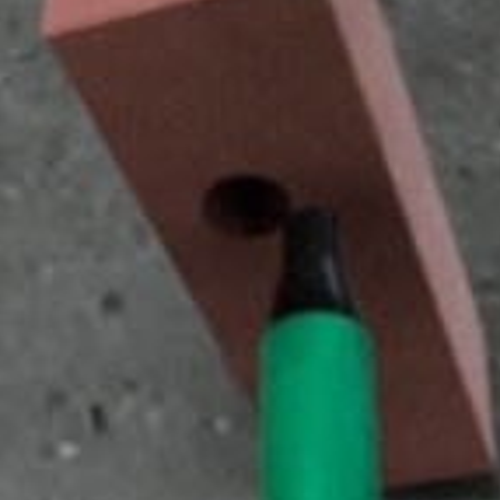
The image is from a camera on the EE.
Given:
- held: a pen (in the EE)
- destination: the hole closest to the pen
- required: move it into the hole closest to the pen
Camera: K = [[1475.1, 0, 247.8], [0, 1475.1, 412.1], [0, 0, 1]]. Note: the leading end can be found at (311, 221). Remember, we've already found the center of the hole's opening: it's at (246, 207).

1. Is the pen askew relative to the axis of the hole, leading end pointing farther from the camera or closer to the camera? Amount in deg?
1.0° closer
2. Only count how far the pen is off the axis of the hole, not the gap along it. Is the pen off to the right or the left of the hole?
It's off to the right.
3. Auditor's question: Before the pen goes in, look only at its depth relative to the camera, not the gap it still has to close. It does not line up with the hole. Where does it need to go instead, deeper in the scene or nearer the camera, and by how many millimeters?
Deeper in the scene, 3.5 mm
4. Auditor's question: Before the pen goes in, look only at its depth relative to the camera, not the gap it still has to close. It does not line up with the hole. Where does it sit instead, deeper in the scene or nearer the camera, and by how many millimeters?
Nearer the camera, 3.5 mm
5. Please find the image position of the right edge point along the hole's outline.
(292, 207)
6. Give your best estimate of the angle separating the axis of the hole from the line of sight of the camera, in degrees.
46.9
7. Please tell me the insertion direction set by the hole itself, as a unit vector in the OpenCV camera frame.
[0.01, -0.82, 0.58]
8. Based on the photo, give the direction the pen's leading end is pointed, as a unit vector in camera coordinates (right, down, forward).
[0.00, -0.83, 0.56]
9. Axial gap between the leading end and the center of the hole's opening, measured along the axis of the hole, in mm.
5.4 mm
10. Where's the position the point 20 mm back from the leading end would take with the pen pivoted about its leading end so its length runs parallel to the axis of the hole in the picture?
(314, 362)
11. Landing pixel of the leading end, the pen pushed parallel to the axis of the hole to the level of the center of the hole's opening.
(311, 186)
